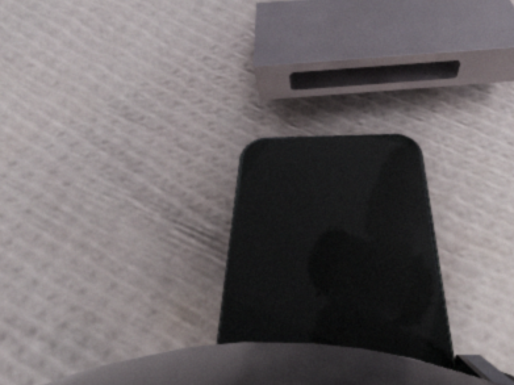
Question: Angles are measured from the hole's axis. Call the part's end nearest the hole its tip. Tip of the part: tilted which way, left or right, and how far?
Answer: 5° to the right

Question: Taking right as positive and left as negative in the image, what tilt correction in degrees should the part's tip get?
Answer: -5°

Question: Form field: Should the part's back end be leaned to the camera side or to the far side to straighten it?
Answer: The back end should be leaned 6° to the camera side.

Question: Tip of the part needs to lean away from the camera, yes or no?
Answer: Yes

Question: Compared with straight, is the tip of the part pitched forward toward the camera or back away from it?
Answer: The tip is pitched forward toward the camera.

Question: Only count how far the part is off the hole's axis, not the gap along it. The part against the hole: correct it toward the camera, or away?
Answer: toward the camera

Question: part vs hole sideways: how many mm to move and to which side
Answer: 24.1 mm, right

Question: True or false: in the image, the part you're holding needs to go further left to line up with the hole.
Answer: False

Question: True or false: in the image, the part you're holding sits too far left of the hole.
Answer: True
